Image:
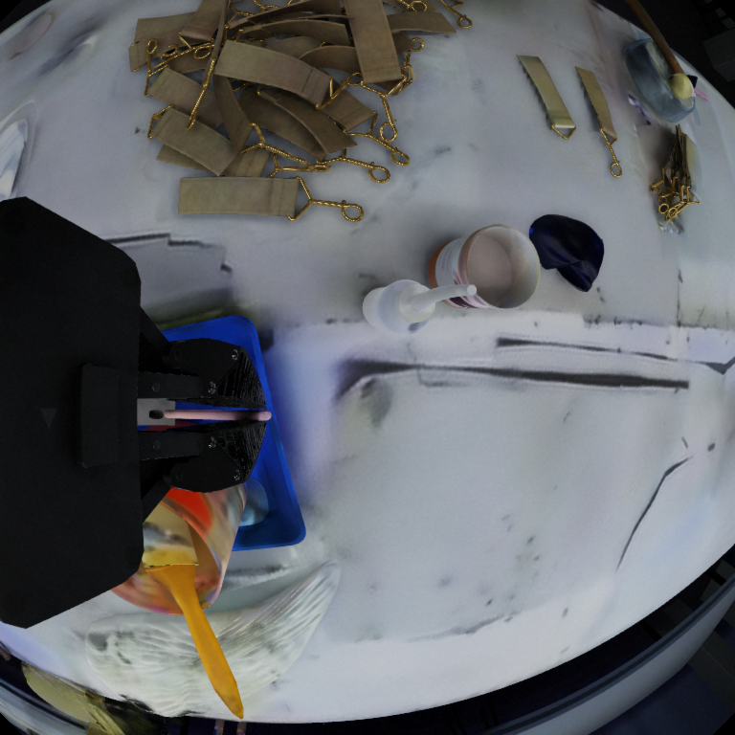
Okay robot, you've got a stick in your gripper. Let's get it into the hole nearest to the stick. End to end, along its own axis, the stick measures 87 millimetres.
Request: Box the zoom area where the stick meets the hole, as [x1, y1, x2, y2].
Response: [110, 370, 210, 470]
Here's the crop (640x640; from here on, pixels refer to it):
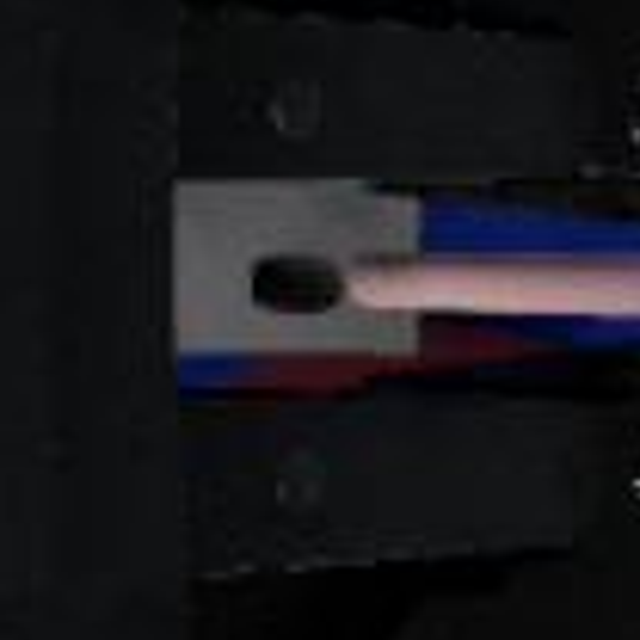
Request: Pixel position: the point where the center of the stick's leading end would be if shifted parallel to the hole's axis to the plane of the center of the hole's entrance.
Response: (313, 273)
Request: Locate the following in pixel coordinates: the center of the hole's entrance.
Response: (297, 284)
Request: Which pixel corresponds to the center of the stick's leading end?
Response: (381, 279)
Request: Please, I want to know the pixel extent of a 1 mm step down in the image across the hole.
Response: 9.0
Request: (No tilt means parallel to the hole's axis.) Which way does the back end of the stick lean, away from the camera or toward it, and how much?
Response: Away from the camera, 4 degrees.
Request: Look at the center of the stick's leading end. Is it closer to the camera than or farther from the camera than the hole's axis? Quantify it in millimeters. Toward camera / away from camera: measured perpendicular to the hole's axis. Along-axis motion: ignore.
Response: 2.1 mm farther
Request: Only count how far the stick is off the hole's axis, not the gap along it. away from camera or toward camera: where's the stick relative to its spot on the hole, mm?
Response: away from camera, 2.1 mm
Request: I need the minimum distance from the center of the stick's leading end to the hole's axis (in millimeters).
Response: 2.5
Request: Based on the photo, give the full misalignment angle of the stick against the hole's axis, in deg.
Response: 4
